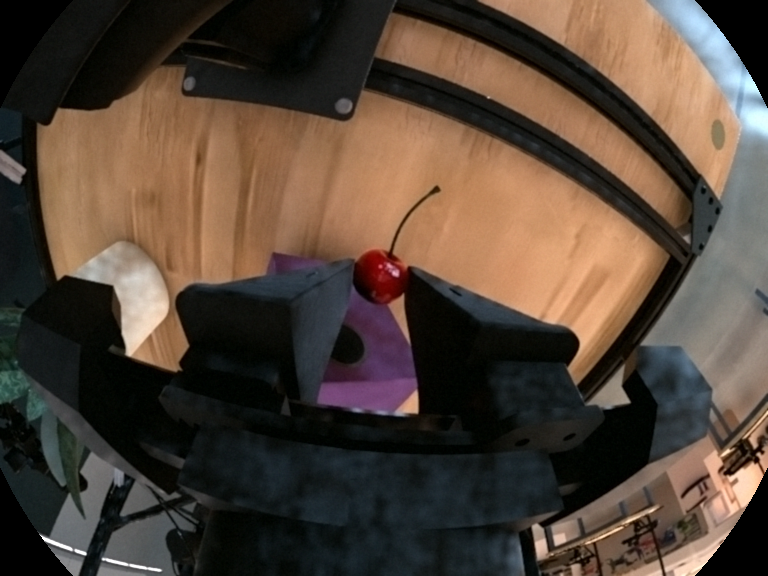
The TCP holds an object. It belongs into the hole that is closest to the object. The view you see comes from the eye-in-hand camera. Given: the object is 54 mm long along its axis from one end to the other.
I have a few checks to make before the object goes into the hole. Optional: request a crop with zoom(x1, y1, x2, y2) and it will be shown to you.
zoom(230, 110, 540, 420)
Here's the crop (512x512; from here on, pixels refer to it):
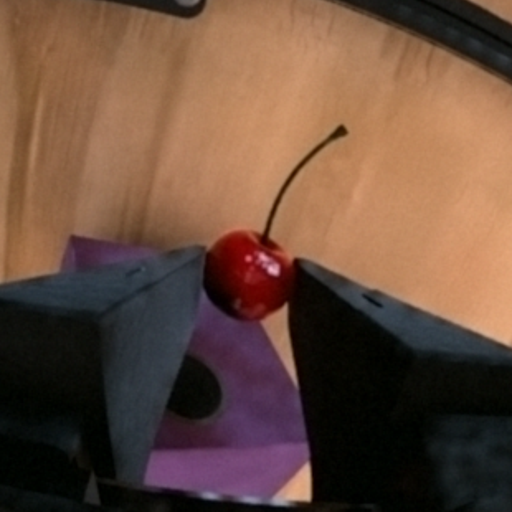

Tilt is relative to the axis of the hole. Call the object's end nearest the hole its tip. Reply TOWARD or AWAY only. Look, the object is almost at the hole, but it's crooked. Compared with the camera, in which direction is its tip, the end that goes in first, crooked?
TOWARD

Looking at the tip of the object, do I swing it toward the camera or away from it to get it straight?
Away

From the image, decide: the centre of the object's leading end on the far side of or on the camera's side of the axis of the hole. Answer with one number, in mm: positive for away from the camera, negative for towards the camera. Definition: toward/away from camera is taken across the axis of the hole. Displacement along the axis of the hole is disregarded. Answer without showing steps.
-2

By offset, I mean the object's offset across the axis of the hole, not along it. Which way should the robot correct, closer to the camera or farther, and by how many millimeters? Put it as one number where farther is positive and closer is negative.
+2 mm
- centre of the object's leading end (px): (228, 309)
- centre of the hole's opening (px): (185, 384)
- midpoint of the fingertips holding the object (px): (249, 260)
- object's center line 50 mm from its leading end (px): (327, 134)
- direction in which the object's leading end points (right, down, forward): [-0.47, 0.81, 0.35]
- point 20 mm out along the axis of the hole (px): (212, 336)
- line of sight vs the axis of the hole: 48.1°
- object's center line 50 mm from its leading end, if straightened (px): (329, 138)
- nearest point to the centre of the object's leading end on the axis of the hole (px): (231, 305)
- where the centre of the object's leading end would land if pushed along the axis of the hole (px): (183, 388)
